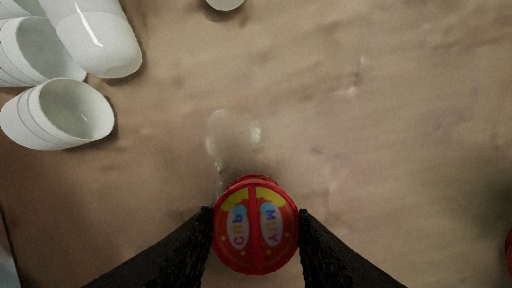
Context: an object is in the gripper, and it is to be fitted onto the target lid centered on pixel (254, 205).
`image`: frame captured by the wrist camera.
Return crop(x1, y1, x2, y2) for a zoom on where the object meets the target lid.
crop(170, 118, 340, 288)
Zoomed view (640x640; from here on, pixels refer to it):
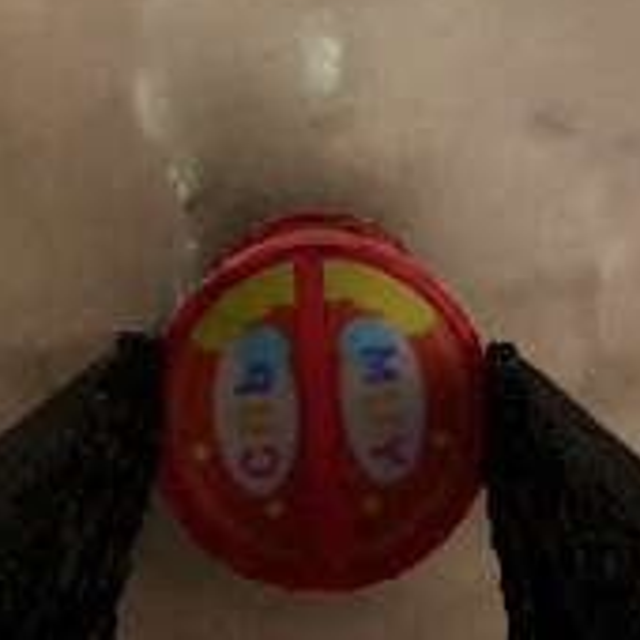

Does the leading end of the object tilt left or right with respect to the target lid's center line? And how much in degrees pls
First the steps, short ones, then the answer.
Leading end at (320, 397)
10 mm back along its center line: (320, 428)
If it were straight, that would be at (320, 429)
The difference has a component of 0.4 px left
At about 7.36 px/mm, that's 0.4 / 7.36 = 0.1 mm
Its tail end leans asin(0.1 / 10) = 1° that way, so its leading end points right
Answer: 1° right

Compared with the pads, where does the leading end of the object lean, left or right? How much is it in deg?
0°

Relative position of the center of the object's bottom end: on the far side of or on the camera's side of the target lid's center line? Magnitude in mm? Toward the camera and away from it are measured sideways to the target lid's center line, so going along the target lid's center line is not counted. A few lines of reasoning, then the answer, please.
Leading end at (320, 397), target lid at (317, 330)
Gap along the axis ≈ 38.4 mm
Pushed straight on, it lands at (320, 318)
Its miss has a component of 12.1 px towards the camera
Scale that way ≈ 4.82 px/mm
Offset = 12.1 / 4.82 = 2.5 mm
Answer: 2.5 mm to the camera's side

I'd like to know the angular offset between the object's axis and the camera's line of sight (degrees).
22

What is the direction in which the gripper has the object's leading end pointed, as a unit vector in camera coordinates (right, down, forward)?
[0.00, 0.04, 1.00]
